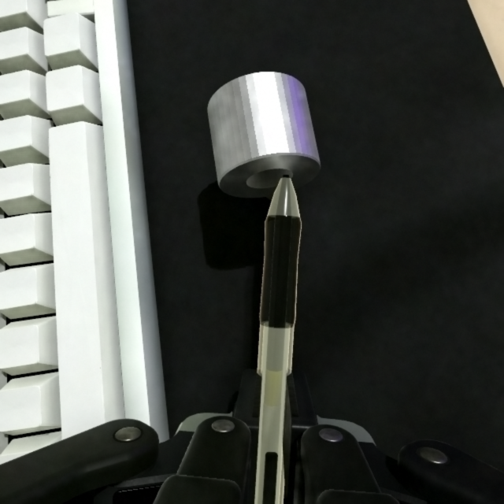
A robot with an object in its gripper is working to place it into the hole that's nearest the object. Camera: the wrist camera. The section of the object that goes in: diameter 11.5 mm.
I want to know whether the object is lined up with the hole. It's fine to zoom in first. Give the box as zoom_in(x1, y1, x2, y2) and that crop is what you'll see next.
zoom_in(190, 110, 380, 300)
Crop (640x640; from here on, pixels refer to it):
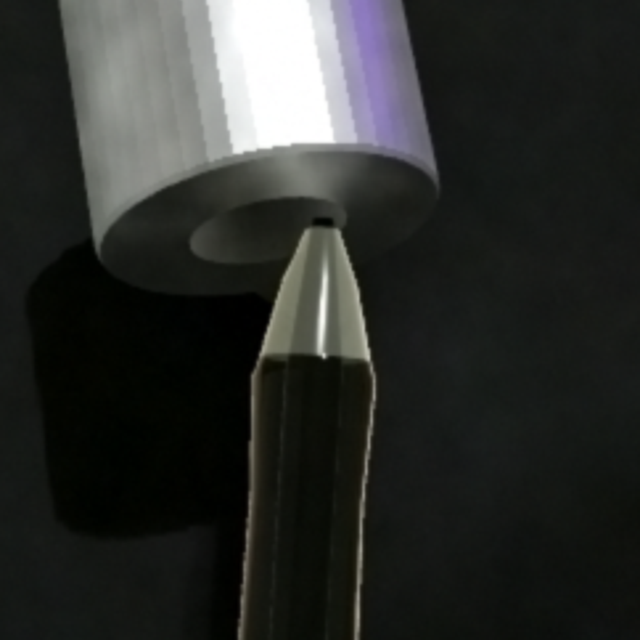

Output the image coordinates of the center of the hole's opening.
[268, 232]

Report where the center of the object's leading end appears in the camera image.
[323, 213]

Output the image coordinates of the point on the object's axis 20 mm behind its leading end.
[310, 429]

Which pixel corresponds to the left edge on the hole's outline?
[190, 248]

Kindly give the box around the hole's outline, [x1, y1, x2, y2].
[189, 196, 347, 263]

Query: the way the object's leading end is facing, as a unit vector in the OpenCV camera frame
[0.06, -1.00, -0.02]

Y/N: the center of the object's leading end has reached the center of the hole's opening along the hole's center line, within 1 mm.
yes

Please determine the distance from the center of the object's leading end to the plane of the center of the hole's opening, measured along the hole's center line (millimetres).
0.3

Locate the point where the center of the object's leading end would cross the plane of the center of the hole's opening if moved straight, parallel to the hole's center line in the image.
[322, 211]

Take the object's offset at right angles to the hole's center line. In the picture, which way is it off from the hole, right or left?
right

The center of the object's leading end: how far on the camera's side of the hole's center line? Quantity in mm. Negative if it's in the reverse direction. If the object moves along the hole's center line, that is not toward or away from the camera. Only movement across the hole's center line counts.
2.4

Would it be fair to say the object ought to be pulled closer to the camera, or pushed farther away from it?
pushed

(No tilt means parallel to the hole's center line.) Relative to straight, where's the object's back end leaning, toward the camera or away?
It's leaning away from the camera.

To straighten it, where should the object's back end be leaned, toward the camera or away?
It should be leaned toward the camera.

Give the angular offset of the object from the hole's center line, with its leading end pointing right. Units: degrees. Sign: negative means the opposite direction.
14

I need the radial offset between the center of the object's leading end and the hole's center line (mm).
5.9
